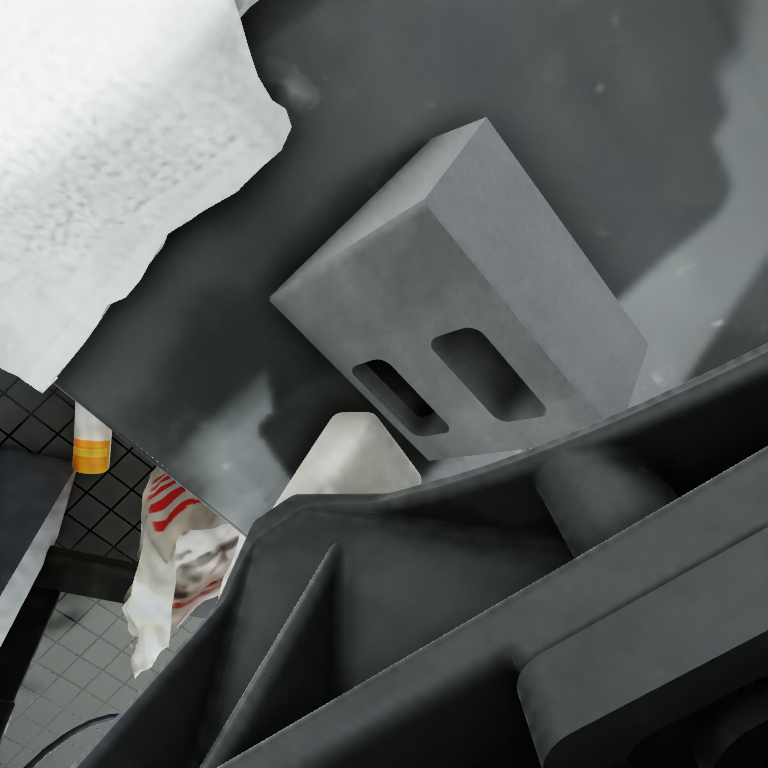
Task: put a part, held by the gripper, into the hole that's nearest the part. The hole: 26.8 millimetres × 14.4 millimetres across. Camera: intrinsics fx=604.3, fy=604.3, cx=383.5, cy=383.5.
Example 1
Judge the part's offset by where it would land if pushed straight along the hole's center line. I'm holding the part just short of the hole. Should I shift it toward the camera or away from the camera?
I should shift it toward the camera.
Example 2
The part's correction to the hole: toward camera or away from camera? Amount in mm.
Toward camera, 1.9 mm.
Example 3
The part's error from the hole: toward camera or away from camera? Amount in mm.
Away from camera, 1.9 mm.
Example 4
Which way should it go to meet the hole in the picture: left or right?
Left
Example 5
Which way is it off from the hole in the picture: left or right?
Right
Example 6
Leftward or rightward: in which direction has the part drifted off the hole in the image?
Rightward
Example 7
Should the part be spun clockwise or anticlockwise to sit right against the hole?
anticlockwise
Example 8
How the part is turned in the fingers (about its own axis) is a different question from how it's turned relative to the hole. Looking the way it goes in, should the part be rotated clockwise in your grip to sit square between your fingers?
No
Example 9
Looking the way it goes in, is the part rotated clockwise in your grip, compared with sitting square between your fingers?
Yes
